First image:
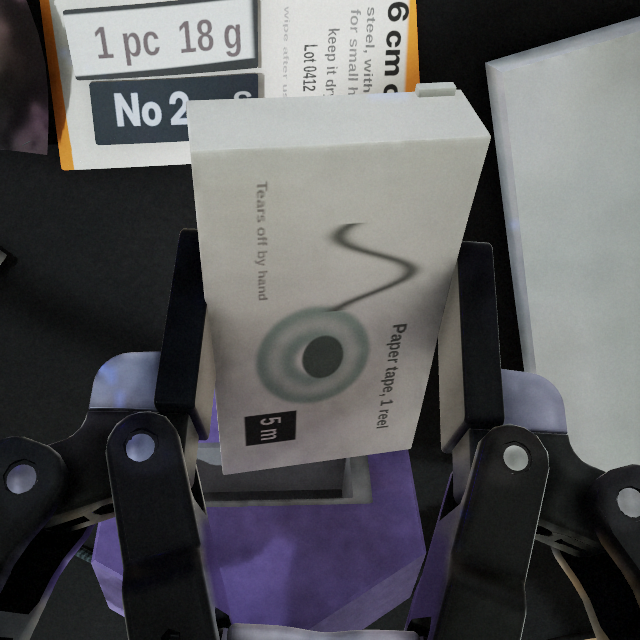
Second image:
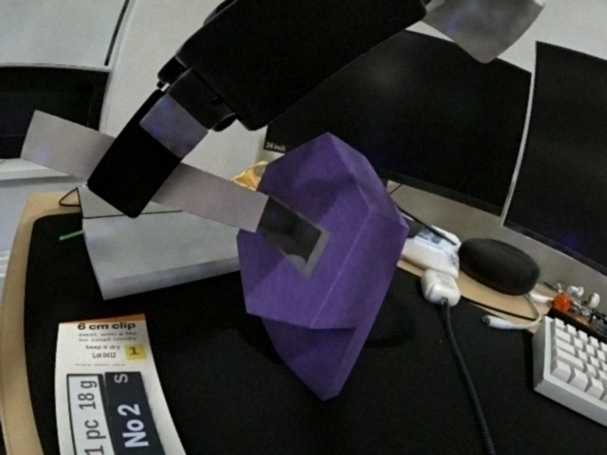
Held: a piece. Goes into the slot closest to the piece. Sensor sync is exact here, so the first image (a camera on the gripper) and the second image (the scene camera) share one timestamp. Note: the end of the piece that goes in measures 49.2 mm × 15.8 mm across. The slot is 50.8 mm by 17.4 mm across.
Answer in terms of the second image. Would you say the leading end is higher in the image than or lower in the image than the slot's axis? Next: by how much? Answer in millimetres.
higher, 4.3 mm
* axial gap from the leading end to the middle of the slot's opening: 19.2 mm
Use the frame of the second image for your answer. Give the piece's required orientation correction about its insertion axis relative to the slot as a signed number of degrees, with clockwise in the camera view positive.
8°
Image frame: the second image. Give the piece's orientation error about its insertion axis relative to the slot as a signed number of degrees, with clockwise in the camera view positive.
-8°
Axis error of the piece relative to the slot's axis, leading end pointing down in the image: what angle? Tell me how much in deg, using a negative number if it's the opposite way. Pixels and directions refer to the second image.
+1
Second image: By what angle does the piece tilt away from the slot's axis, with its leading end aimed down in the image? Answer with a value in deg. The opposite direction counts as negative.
+1
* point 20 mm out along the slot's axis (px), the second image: (246, 216)
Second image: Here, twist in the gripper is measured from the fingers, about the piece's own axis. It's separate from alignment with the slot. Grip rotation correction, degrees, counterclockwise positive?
-13°
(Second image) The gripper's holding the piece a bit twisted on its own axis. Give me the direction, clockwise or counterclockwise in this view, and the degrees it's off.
Counterclockwise, 13°
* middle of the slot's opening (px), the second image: (283, 227)
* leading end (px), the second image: (239, 204)
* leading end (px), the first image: (314, 436)
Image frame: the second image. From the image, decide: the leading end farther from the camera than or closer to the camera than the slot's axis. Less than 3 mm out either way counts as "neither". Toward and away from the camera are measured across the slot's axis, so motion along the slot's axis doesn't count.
farther
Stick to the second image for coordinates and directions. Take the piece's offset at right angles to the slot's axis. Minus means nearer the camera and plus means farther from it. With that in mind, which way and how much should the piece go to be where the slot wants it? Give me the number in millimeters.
-13.1 mm
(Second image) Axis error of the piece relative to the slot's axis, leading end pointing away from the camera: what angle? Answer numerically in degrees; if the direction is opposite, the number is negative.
+1
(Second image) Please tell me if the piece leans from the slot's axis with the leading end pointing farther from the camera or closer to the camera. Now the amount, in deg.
farther, 1 degree
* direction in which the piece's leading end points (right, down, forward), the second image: [0.74, 0.25, 0.63]
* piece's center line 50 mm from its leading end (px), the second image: (138, 168)
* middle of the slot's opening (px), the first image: (262, 472)
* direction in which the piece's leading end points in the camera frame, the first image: [-0.05, 0.69, 0.72]
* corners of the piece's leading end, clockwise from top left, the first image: (217, 424), (395, 401), (411, 449), (223, 476)
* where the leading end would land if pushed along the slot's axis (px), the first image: (310, 476)
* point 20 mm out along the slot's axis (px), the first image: (261, 431)
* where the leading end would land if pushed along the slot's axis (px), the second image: (272, 214)
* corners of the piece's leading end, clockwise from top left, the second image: (228, 183), (269, 196), (255, 233), (218, 209)
